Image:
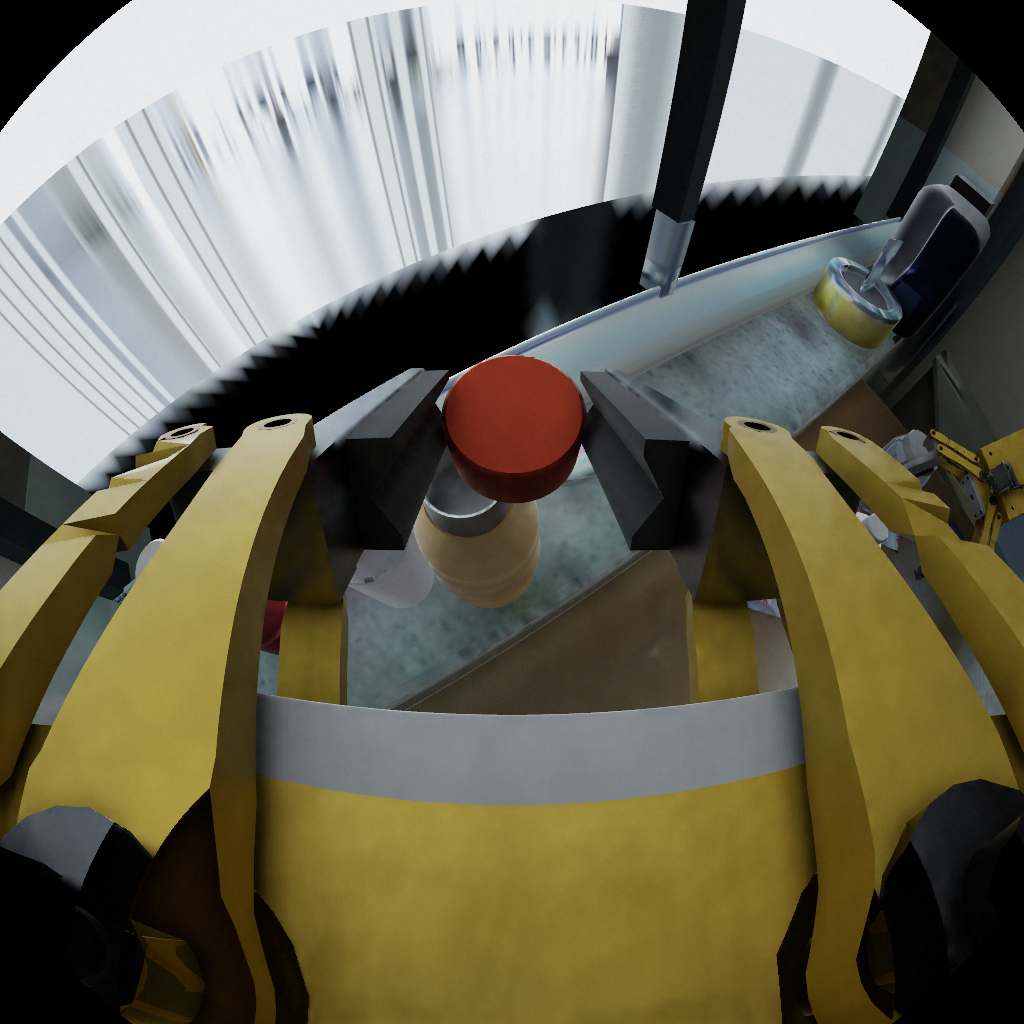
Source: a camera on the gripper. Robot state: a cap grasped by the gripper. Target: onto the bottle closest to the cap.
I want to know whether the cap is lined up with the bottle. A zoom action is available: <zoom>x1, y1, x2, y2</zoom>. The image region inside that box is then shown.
<zoom>390, 330, 710, 650</zoom>
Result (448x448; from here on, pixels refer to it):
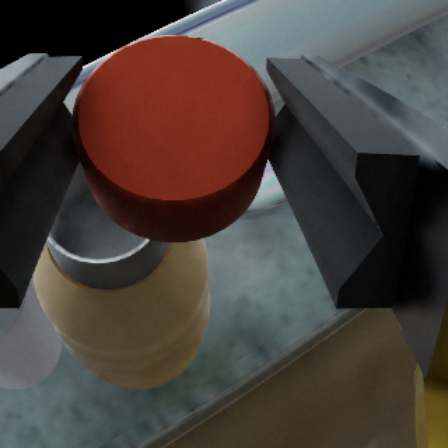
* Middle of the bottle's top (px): (101, 203)
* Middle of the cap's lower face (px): (174, 157)
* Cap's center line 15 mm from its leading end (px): (173, 124)
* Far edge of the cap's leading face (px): (160, 83)
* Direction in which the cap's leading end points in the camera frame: [0.02, 0.29, 0.96]
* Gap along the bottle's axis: 28 mm
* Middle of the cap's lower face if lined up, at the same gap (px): (86, 148)
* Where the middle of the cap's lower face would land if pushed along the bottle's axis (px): (176, 212)
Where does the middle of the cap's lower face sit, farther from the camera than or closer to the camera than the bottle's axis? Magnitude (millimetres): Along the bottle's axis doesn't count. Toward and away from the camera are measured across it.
6 mm closer
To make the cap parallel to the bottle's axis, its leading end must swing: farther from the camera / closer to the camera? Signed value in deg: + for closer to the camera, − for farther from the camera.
5.3
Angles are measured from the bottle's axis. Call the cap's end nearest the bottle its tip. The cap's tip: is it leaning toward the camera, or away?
away
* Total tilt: 5.3 deg
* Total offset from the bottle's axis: 20 mm
